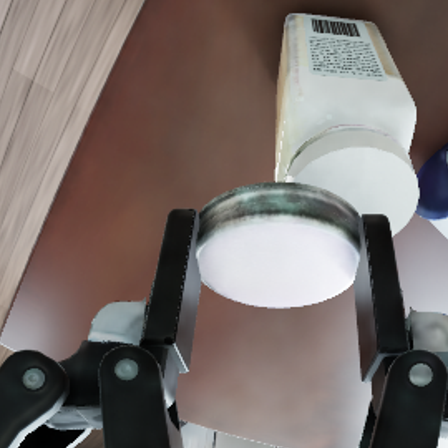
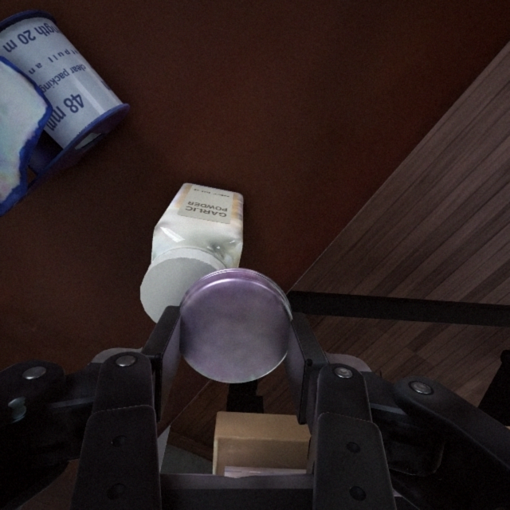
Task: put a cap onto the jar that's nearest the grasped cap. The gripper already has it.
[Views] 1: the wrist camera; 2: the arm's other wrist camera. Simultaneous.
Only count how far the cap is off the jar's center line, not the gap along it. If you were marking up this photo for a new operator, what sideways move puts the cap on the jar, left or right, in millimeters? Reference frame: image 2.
Left, 21.0 mm

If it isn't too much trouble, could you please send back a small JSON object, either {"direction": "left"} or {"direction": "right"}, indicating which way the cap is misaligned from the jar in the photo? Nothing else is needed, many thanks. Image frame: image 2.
{"direction": "right"}

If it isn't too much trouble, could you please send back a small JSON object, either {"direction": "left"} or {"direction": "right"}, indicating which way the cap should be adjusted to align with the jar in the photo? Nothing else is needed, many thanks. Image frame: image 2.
{"direction": "left"}

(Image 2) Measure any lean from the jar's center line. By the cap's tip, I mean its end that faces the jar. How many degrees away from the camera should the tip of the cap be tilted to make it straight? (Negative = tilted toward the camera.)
-11°
